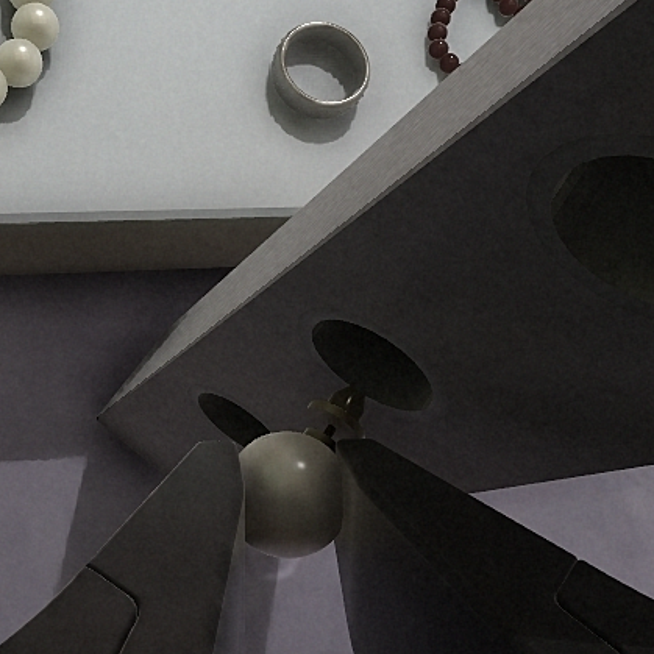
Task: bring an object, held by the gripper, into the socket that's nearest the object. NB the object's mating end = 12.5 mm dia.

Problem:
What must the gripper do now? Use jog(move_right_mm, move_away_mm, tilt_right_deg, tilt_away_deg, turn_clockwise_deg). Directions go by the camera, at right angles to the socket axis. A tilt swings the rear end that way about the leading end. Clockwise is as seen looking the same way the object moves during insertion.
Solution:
jog(-0.3, 0.0, 0, 0, 0)
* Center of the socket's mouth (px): (370, 366)
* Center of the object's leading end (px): (356, 391)
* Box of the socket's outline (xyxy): [311, 319, 432, 411]
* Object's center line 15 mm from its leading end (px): (282, 502)
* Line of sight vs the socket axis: 65°
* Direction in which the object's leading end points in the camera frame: [0.58, -0.73, 0.35]
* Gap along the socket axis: 3.5 mm
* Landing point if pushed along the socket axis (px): (372, 367)
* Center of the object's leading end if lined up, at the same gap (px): (354, 390)
